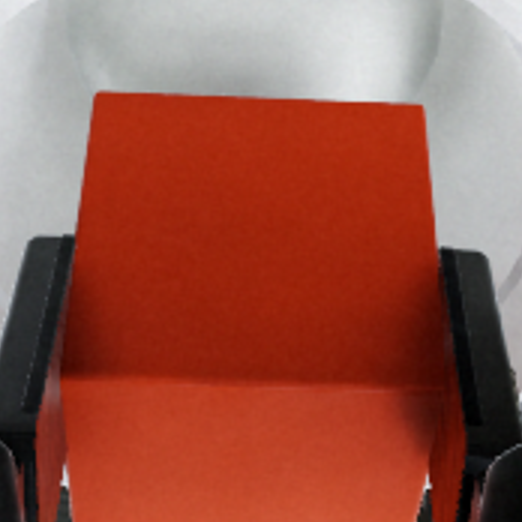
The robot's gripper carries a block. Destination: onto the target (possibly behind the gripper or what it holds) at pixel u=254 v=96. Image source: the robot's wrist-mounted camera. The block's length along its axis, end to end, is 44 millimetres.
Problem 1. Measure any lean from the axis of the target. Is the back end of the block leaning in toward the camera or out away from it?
away
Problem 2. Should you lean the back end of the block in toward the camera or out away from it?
toward
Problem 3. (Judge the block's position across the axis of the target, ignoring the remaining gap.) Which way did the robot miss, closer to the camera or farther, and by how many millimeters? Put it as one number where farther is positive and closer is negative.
+2 mm
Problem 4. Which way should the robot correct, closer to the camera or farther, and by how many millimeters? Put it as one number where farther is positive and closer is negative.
-2 mm
